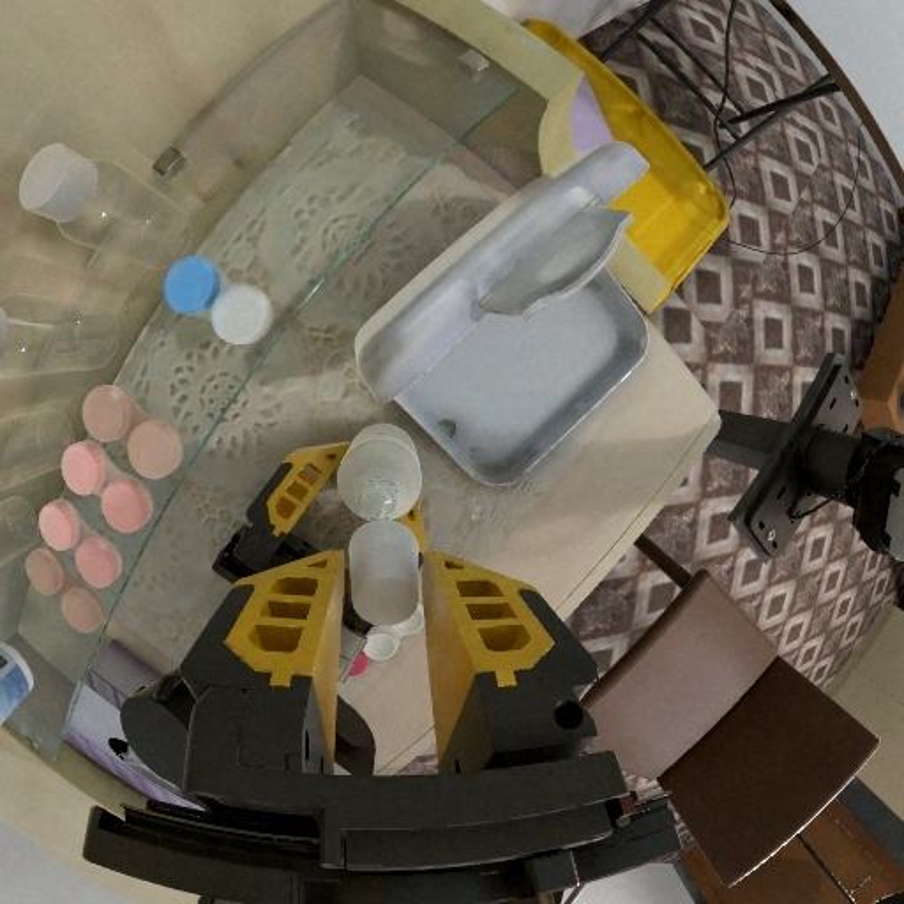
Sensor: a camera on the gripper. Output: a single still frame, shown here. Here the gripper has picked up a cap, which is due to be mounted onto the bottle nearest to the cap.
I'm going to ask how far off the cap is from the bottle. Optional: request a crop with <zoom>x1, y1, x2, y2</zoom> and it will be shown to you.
<zoom>280, 430, 460, 610</zoom>
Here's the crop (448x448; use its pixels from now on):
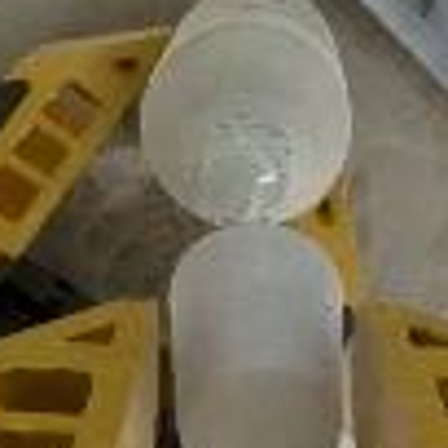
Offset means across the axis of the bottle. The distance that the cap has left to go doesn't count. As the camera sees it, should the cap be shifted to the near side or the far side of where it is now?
the near side
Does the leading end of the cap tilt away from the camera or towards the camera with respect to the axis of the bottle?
towards
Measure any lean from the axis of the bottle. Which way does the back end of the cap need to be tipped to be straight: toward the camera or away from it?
The back end needs to be tipped toward the camera.
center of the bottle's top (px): [236, 204]
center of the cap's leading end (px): [256, 296]
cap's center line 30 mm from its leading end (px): [260, 432]
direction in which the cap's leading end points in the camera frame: [-0.15, -0.35, 0.92]
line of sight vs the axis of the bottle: 19.1°
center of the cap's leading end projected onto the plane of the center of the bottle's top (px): [257, 231]
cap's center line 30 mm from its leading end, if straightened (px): [255, 399]
